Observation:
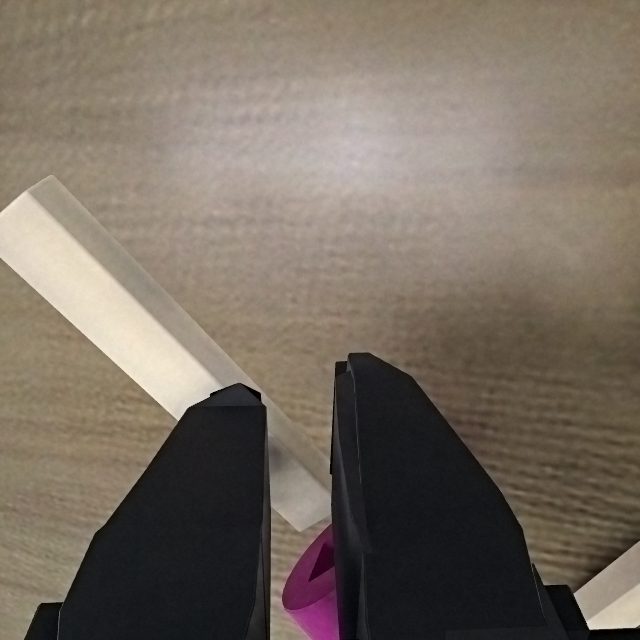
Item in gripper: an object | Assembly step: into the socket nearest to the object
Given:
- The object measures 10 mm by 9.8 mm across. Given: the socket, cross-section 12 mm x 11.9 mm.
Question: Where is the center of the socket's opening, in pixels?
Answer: (339, 546)
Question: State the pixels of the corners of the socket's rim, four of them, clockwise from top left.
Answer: (324, 541), (369, 512), (356, 552), (307, 583)
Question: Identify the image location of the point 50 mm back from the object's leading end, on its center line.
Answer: (120, 305)
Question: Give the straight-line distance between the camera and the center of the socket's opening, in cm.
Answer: 11.3 cm
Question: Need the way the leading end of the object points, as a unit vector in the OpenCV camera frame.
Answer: [0.59, 0.70, 0.39]
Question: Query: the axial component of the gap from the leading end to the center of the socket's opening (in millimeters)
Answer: 8.4 mm
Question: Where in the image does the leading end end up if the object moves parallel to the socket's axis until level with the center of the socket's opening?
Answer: (350, 534)
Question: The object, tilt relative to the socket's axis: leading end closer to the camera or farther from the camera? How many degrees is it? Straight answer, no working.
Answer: farther, 21 deg
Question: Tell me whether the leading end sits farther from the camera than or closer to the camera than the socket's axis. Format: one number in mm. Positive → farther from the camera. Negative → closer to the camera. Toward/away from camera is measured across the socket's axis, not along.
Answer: 0.2
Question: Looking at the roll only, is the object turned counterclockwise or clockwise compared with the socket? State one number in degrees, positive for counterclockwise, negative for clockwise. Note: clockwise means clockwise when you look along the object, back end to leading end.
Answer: 6
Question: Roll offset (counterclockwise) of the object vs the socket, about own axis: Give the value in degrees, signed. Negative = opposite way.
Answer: 6
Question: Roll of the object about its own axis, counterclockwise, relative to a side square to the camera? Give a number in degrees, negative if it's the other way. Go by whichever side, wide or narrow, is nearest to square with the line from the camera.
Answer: -29
